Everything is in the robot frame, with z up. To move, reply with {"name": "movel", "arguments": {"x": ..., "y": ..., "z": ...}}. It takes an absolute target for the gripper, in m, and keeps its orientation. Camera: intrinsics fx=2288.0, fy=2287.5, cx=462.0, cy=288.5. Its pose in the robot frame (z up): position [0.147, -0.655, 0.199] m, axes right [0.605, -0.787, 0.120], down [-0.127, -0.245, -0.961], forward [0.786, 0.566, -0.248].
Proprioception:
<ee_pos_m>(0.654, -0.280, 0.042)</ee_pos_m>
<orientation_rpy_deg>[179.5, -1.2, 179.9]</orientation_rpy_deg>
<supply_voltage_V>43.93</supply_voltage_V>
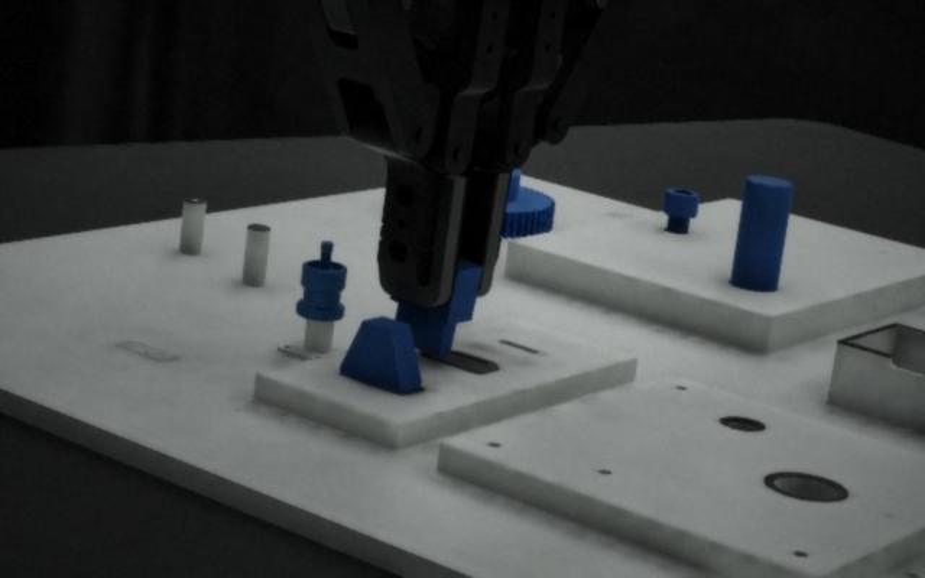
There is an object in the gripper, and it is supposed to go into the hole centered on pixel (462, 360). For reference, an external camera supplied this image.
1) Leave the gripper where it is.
{"name": "movel", "arguments": {"x": 0.654, "y": -0.280, "z": 0.042}}
